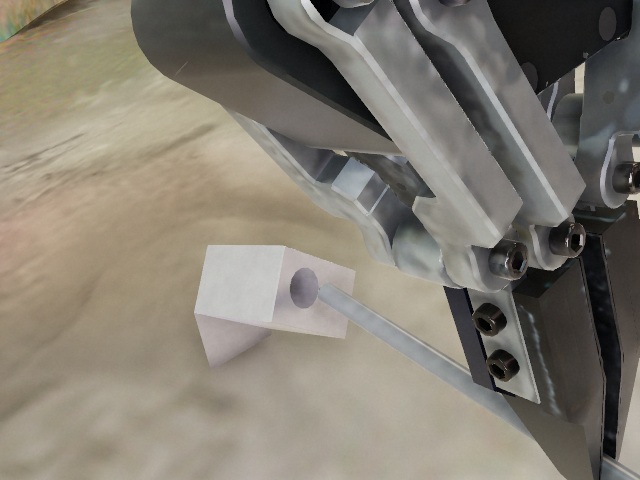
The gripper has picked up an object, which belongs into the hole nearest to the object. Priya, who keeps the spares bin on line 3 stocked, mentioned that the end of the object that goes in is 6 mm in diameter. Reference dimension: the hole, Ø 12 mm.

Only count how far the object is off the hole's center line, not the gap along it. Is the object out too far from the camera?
Yes

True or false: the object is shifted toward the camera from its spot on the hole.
False

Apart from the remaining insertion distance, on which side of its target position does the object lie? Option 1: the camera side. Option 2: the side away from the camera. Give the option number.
2

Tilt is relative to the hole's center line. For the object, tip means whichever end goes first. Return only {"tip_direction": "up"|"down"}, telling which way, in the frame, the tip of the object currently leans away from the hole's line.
{"tip_direction": "up"}
